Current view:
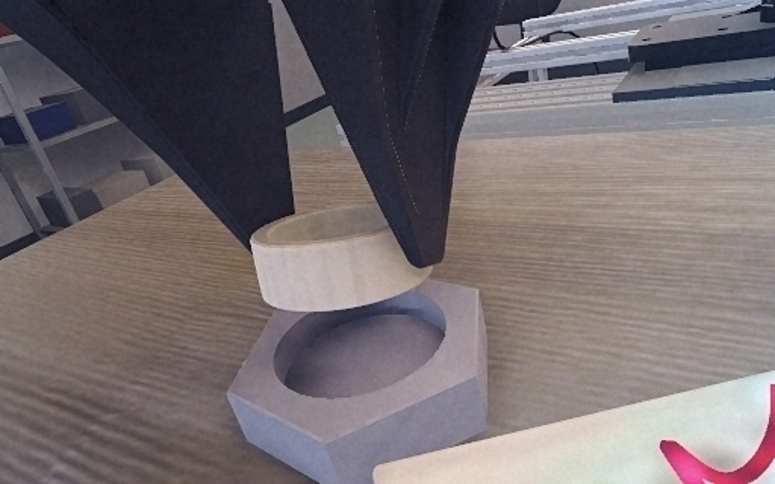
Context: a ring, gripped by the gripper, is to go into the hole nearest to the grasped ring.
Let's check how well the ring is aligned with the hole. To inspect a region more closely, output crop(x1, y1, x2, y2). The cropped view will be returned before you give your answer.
crop(260, 180, 550, 470)
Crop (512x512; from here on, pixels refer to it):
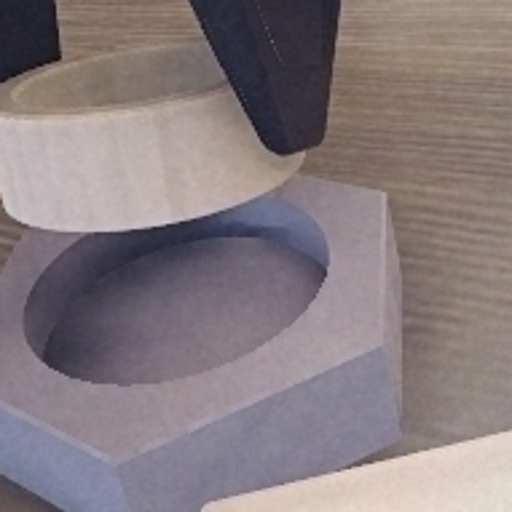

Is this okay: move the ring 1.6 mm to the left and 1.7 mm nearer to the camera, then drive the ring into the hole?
No. Tilt the ring's top 6.2° to the left and 9.1° nearer to the camera, pivoting on its leading end. Then make that move, and push it straight in.

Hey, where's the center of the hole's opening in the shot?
[174, 276]

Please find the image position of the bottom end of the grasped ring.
[155, 172]

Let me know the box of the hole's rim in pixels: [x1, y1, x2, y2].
[23, 192, 328, 385]

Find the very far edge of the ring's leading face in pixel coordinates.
[140, 133]

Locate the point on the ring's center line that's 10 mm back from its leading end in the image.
[143, 104]

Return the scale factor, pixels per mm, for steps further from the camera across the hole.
3.8

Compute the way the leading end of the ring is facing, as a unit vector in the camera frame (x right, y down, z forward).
[0.15, 0.95, 0.26]

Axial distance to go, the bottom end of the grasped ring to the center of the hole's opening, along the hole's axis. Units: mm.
16.4 mm

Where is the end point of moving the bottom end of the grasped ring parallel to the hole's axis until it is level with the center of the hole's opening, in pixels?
[183, 266]
